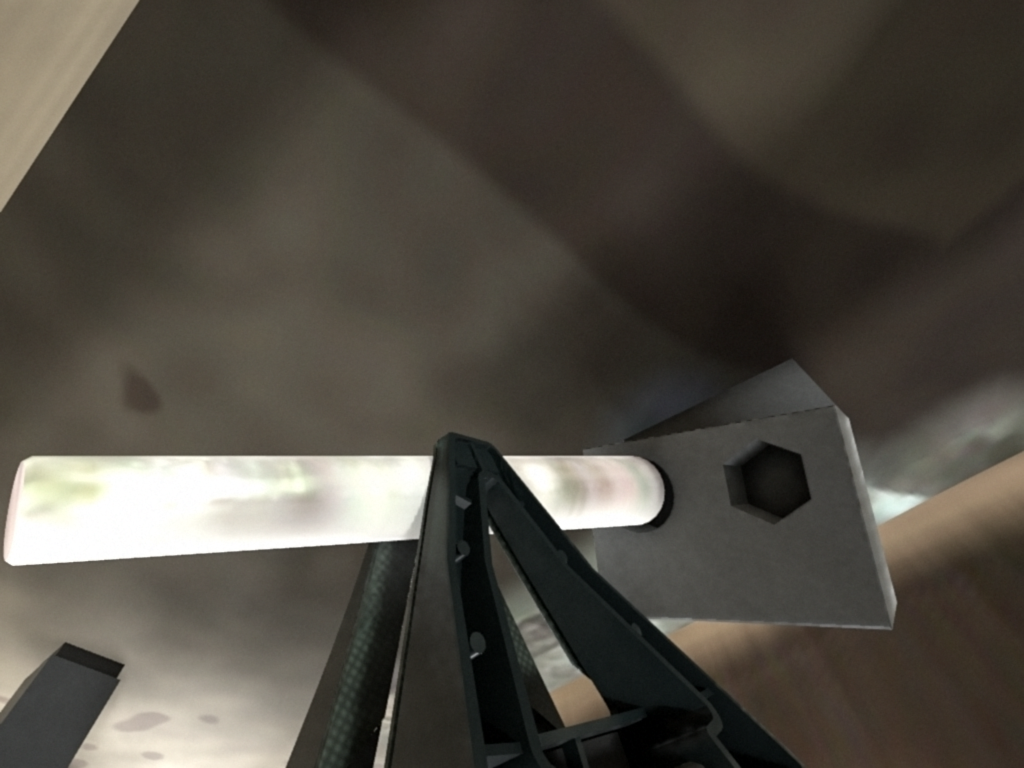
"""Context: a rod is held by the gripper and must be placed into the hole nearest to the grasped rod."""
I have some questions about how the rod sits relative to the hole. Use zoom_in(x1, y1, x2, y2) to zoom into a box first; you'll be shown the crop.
zoom_in(520, 380, 710, 570)
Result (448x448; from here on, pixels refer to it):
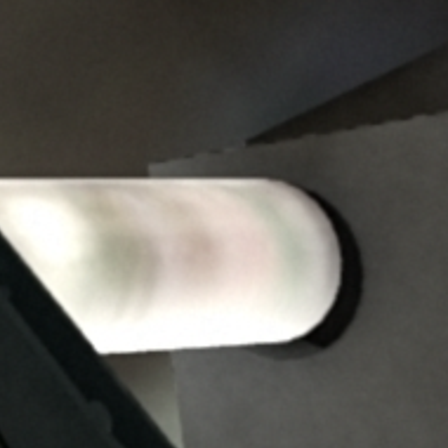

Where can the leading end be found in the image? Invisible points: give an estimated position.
(268, 259)

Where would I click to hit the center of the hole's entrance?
(277, 269)

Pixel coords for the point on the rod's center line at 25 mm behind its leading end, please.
(178, 262)

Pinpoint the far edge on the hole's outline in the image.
(198, 272)

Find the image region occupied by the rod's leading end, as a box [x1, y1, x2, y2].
[199, 179, 343, 341]

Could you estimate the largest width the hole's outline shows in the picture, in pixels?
181

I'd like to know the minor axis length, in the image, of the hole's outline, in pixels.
163

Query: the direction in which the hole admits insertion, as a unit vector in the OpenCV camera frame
[0.61, 0.15, 0.77]

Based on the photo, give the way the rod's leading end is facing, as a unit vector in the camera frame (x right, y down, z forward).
[0.66, 0.14, 0.74]

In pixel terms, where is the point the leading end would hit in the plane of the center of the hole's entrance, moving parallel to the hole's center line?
(275, 259)

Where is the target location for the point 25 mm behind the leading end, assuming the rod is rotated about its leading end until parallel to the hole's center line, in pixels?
(187, 261)

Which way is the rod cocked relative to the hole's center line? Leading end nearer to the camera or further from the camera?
Nearer

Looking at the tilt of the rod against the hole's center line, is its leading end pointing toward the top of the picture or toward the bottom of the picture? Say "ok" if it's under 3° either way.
ok
